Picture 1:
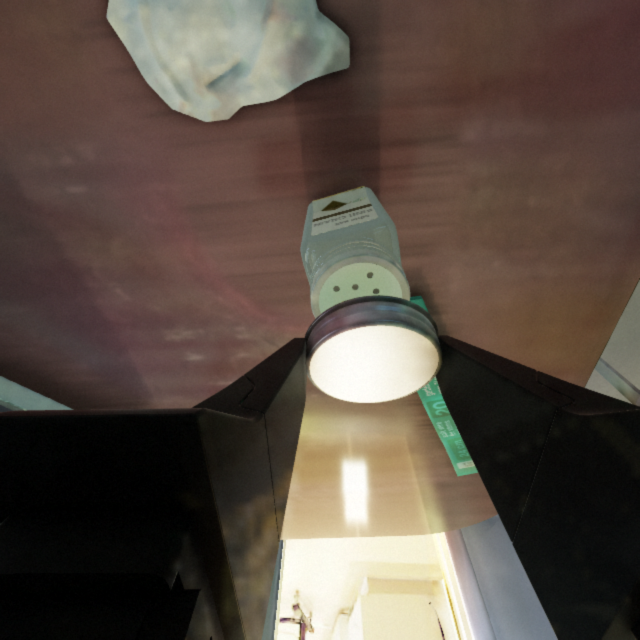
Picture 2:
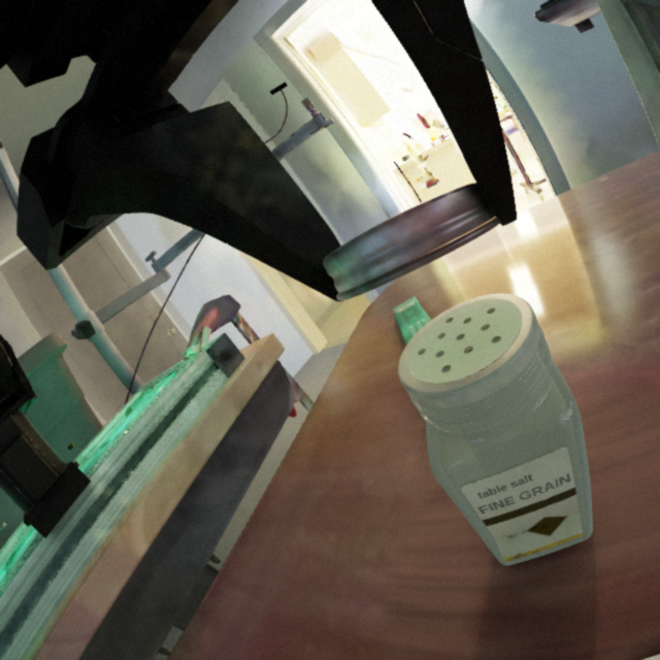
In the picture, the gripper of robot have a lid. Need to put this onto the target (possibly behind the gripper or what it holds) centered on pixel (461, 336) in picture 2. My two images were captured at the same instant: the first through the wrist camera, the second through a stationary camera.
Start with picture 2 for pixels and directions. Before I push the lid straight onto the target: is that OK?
Not yet. Tilt the lid's rear end 4.8° left and 11.2° closer to the camera, pivoting on its leading end. Move the lid 4.2 mm closer to the camera. Then push it straight on.
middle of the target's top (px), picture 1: x=360, y=302
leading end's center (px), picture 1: x=369, y=344
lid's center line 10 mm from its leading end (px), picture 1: x=372, y=368
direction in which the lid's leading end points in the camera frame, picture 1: [0.02, -0.71, 0.70]
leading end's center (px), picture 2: x=420, y=259
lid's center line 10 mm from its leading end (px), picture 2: x=401, y=222
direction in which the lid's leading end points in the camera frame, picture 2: [0.46, 0.88, 0.13]
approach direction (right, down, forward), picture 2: [0.57, 0.77, 0.29]
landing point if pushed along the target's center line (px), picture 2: x=459, y=329
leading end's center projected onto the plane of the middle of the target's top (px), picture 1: x=362, y=310
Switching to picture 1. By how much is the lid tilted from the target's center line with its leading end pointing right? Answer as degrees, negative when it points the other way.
3.3
